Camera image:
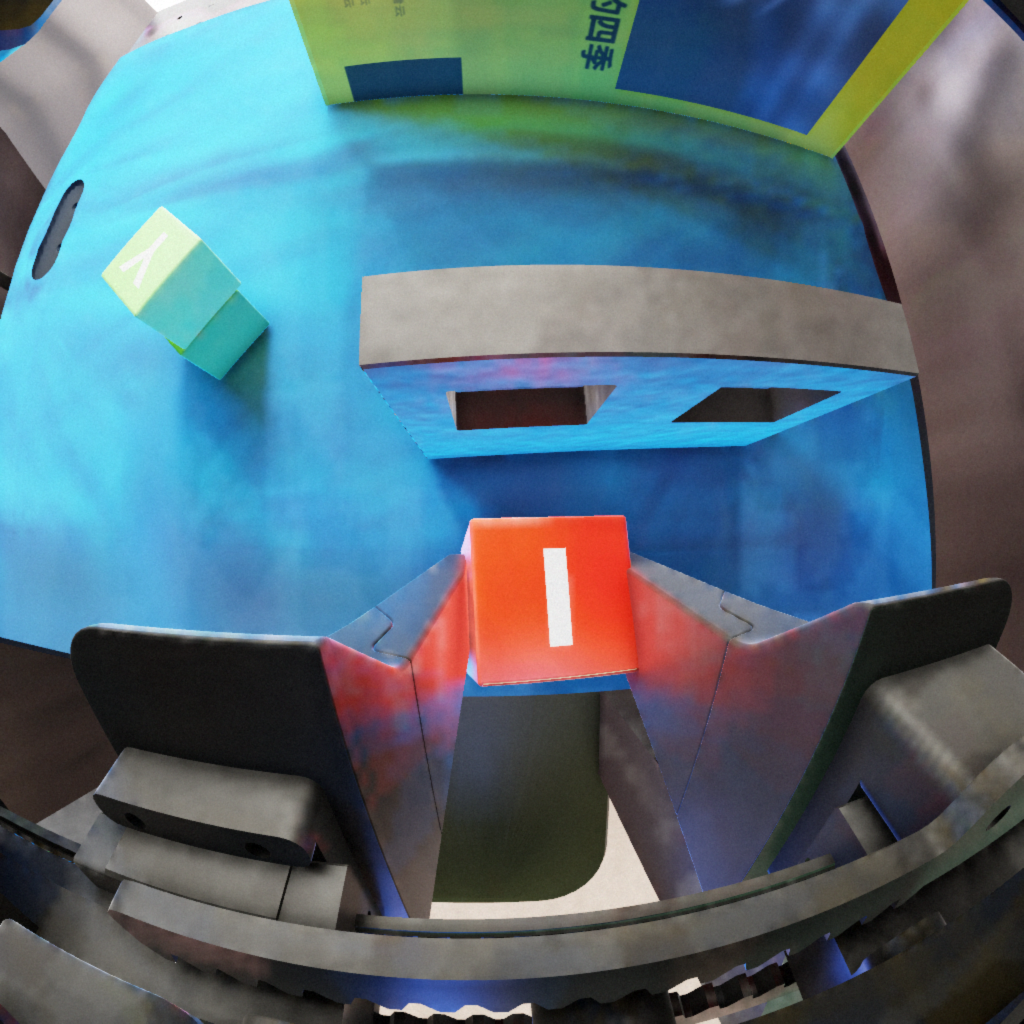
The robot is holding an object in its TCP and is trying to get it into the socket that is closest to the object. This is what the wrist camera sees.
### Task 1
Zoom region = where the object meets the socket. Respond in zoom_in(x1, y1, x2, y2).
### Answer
zoom_in(270, 280, 770, 780)
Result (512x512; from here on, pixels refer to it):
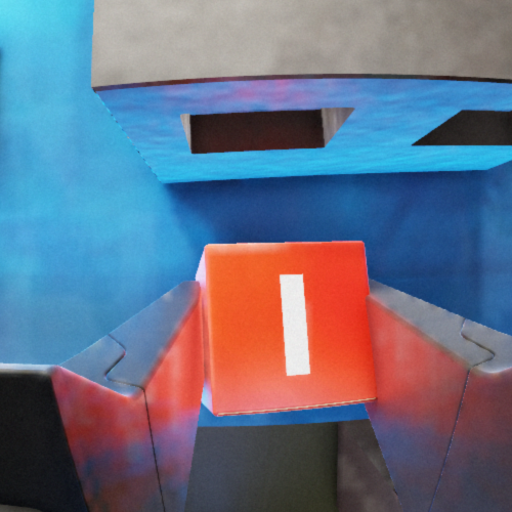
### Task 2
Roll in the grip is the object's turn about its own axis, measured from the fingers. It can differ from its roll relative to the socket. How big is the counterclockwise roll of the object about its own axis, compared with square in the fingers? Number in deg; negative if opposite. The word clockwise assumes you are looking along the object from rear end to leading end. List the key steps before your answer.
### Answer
Across its leading end, its midline runs from [199, 260] to [339, 257]
Square in the fingers, that would run from [199, 262] to [341, 255]
So it's rolled about 7° clockwise
=> -7
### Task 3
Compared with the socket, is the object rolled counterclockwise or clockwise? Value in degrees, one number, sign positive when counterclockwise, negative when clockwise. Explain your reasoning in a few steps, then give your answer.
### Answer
Across its leading end, its midline runs from [199, 260] to [339, 257]
Matched to the socket, that would run from [199, 262] to [342, 255]
So it's rolled about 7° clockwise
=> -7
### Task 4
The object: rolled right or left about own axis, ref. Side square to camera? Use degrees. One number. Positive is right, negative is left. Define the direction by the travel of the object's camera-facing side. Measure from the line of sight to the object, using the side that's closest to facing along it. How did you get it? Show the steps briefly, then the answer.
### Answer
Across its leading end, its midline runs from [199, 260] to [339, 257]
Square to the camera, that would run from [199, 264] to [343, 253]
So it's rolled about 12° right
=> 12
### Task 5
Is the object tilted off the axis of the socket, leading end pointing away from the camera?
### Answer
Yes
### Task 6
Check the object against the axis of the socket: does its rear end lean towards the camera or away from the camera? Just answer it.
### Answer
Towards
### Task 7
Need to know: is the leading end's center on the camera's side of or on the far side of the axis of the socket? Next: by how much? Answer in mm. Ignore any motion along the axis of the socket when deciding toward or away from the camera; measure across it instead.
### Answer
5.6 mm to the camera's side
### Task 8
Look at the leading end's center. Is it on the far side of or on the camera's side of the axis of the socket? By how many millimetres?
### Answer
5.6 mm to the camera's side
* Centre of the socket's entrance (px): [263, 132]
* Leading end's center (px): [271, 259]
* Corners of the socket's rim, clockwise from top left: [179, 114], [356, 107], [324, 148], [191, 154]
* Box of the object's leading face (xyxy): [195, 239, 365, 274]
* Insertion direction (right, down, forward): [-0.06, -1.00, 0.06]
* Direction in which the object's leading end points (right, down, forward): [-0.06, -0.97, 0.25]
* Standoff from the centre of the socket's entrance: 28.2 mm
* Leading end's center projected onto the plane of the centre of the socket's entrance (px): [262, 126]
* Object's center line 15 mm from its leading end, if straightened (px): [275, 331]
